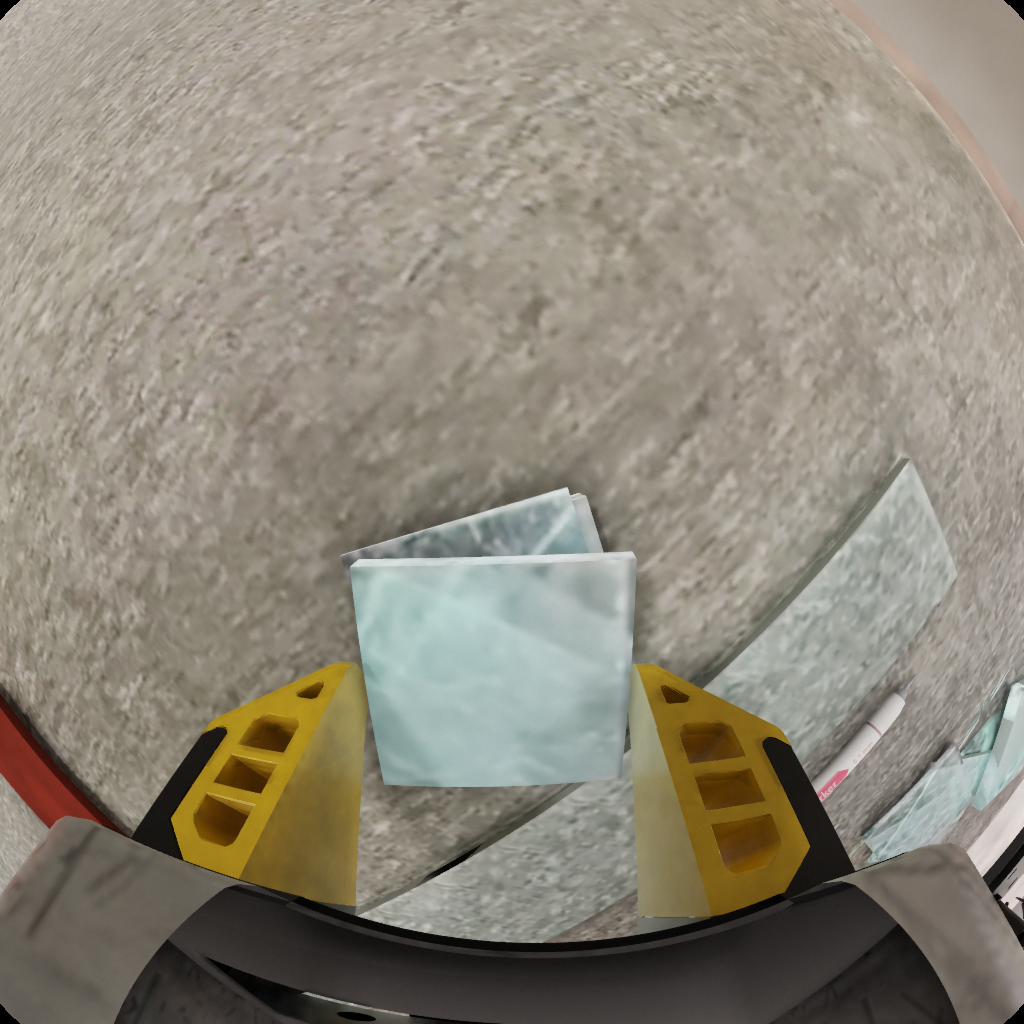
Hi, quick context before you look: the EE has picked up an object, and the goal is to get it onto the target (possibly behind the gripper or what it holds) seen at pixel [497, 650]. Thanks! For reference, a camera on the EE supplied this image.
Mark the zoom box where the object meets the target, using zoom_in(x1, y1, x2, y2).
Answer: zoom_in(190, 350, 740, 900)
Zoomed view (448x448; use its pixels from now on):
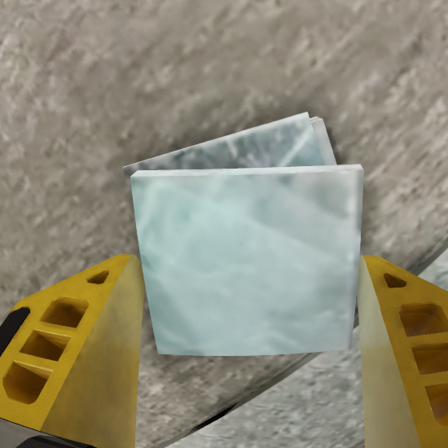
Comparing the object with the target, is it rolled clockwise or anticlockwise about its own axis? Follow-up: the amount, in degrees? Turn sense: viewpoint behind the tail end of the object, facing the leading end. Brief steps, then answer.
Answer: Across its leading end, its midline runs from (147, 266) to (355, 267)
Matched to the target, that would run from (154, 287) to (353, 243)
So it's rolled about 15° clockwise
Answer: Clockwise, 15 degrees
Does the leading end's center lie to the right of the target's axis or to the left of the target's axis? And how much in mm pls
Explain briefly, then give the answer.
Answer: Leading end at (248, 269), target at (250, 244)
Gap along the axis ≈ 11.7 mm
Pushed straight on, it lands at (248, 254)
Its miss has a component of 2.7 px to the left
Scale that way ≈ 3.0 px/mm
Offset = 2.7 / 3.0 = 0.9 mm
Answer: Left, 0.9 mm
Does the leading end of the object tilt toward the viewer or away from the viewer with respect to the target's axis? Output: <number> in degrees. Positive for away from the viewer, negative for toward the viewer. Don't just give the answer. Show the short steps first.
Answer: If it were straight, the object would be seen about 25° from end-on
It's seen about 31° from end-on
Its tail end leans 31 - 25 = 6° away from the viewer, so its leading end points toward the viewer
Answer: -6
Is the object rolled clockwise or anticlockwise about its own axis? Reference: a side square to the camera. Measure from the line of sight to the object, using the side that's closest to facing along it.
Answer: Anticlockwise
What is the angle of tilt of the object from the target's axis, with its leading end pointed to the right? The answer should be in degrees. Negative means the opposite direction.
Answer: 6
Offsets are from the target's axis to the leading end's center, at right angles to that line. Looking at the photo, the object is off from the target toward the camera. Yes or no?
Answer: No
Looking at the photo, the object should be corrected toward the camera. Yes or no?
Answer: Yes
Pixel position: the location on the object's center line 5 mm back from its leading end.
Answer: (247, 278)
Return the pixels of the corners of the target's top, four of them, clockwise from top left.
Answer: (120, 167), (314, 107), (366, 304), (196, 352)
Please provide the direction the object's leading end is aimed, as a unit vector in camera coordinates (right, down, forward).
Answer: [0.05, -0.20, 0.98]
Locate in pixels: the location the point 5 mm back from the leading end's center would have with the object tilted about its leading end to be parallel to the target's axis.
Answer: (249, 276)
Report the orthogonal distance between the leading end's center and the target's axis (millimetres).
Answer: 3.8 mm
